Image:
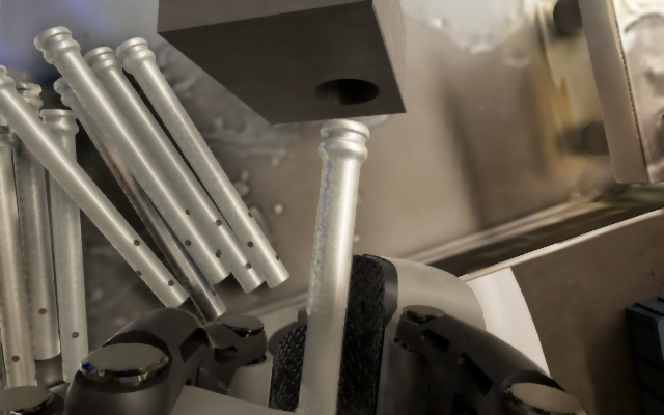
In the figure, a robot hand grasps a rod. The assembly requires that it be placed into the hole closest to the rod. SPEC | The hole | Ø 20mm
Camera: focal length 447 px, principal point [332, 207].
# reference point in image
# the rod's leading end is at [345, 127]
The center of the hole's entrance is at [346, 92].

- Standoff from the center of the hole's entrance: 11 mm
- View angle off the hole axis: 67 deg

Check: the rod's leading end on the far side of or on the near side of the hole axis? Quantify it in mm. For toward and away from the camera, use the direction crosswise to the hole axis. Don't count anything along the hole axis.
1 mm to the near side

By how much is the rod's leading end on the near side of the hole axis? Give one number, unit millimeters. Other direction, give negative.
1
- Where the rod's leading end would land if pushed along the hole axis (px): [345, 91]

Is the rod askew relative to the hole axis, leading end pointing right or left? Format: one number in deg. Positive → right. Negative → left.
6

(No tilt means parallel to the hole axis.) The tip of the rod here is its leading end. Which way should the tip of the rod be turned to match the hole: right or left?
Left
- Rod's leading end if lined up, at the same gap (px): [346, 127]
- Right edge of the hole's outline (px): [379, 92]

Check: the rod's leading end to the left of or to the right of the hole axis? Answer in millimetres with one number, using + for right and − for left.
0
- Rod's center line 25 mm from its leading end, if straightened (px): [345, 209]
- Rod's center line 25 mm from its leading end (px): [336, 208]
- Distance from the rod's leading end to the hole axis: 1 mm
